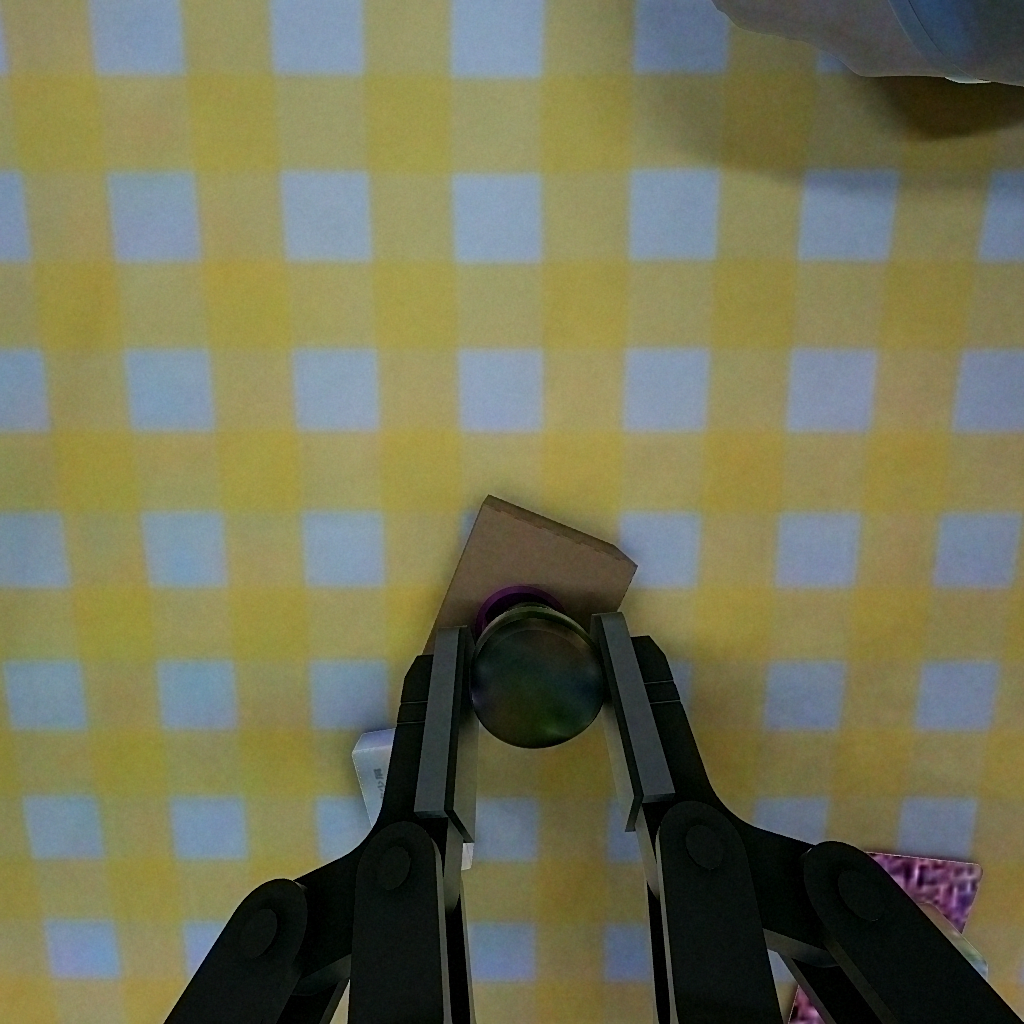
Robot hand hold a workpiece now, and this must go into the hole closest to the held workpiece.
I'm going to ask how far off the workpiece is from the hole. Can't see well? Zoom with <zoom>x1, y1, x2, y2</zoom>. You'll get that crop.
<zoom>430, 540, 620, 730</zoom>
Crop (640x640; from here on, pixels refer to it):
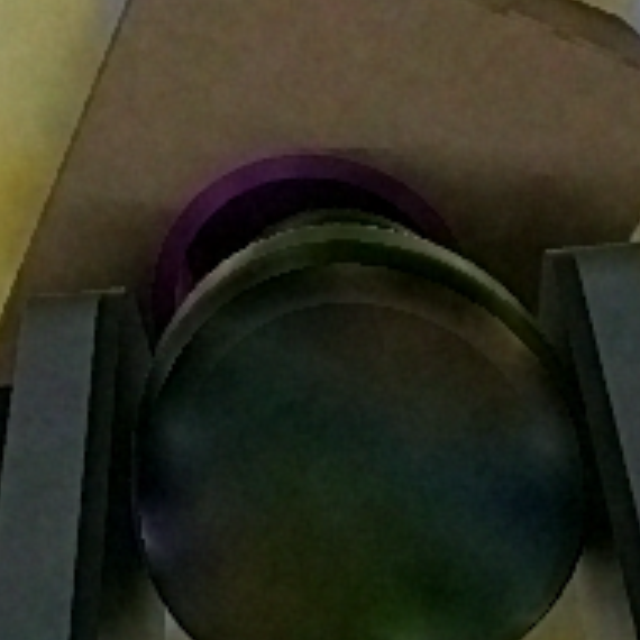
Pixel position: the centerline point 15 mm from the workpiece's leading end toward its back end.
x=346, y=400
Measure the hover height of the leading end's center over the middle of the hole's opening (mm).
3
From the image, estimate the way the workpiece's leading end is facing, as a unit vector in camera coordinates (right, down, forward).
[0.03, -0.06, 1.00]
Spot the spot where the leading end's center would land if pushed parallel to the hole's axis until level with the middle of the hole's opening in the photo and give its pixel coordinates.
x=342, y=312
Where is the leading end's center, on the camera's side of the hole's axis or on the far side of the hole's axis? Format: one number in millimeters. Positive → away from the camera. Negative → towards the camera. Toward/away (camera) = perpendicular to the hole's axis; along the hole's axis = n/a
1
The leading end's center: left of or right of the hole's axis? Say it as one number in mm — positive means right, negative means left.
2
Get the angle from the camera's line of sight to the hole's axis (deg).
23
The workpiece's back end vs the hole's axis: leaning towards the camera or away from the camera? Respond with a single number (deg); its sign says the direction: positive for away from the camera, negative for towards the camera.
-4
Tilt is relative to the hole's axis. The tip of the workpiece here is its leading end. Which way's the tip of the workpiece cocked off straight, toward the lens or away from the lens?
Away
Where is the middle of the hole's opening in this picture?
x=313, y=307
